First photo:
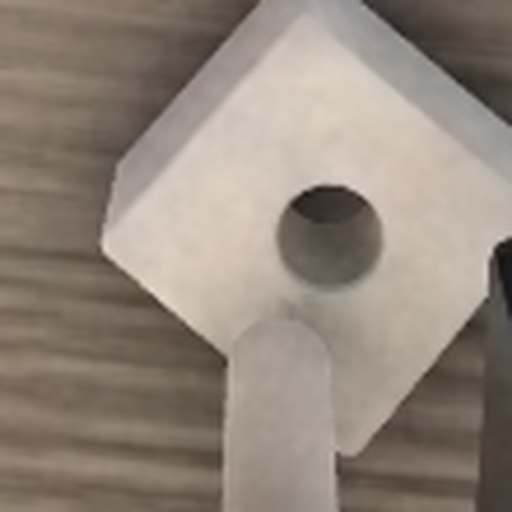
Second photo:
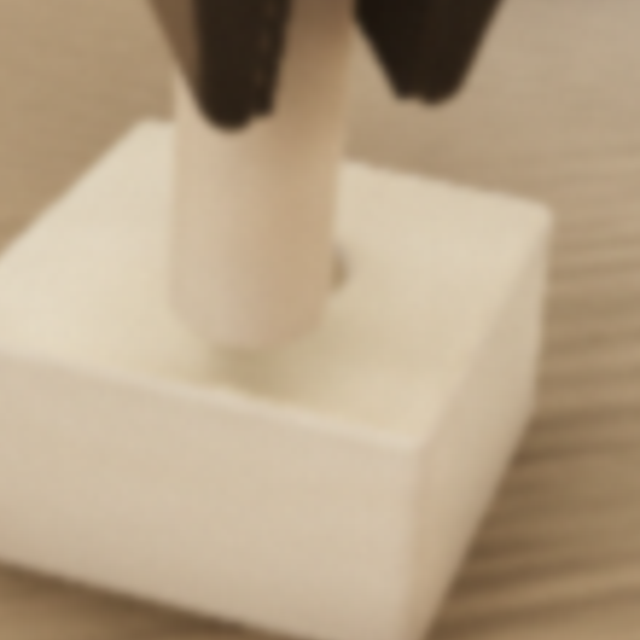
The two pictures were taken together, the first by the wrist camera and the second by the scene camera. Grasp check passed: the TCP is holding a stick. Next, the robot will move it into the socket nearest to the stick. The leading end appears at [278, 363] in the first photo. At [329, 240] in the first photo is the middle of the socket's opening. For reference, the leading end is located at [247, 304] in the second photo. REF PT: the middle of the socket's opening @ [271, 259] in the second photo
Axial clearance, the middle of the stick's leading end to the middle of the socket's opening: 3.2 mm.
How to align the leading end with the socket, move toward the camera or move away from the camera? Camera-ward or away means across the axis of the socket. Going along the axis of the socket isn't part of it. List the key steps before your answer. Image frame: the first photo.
The first photo: leading end at [278, 363], socket at [329, 240]
The second photo: leading end at [247, 304], socket at [271, 259]
Let g be the gap along the axis, d the offset away from the first photo's camera, and s the offset to the right in the first photo
s ≈ -4.7 mm
In the first photo it looks 9.7 mm out along the axis: 0.44 g + 0.9 d + 0.03 s = 9.7
In the second photo it looks -2.5 mm out along the axis: 0.86 g - 0.48 d + 0.17 s = -2.5
Solving: g = 3.2 mm, d = 9.4 mm
Final answer: toward
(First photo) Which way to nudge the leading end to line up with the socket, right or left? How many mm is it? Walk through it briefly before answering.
Leading end at [278, 363], socket at [329, 240]
Gap along the axis ≈ 3.2 mm
Pushed straight in, it lands at [278, 343]
Its miss has a component of 51.7 px left
Scale that way ≈ 11.12 px/mm
Offset = 51.7 / 11.12 = 4.6 mm
Final answer: right, 4.6 mm
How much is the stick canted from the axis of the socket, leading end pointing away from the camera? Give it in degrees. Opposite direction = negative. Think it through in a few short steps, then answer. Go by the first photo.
If it were straight, the stick would be seen about 29° from end-on
It's seen about 34° from end-on
Its tail end leans 34 - 29 = 5° away from the camera, so its leading end points toward the camera
Final answer: -5
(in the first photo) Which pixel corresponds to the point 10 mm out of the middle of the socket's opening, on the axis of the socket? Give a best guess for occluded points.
[331, 297]
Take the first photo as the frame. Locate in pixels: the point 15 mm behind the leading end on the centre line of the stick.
[279, 482]
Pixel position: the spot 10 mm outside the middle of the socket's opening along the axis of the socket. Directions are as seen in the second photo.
[274, 112]
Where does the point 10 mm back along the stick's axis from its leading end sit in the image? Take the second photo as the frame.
[257, 154]
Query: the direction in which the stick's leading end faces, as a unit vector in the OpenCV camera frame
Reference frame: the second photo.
[-0.13, 0.77, 0.63]
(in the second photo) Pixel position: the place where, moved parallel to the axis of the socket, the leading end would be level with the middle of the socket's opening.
[247, 352]
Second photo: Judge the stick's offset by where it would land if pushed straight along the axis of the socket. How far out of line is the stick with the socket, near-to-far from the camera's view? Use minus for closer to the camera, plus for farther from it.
-10.4 mm
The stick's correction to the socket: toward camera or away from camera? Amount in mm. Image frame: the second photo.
Away from camera, 10.4 mm.
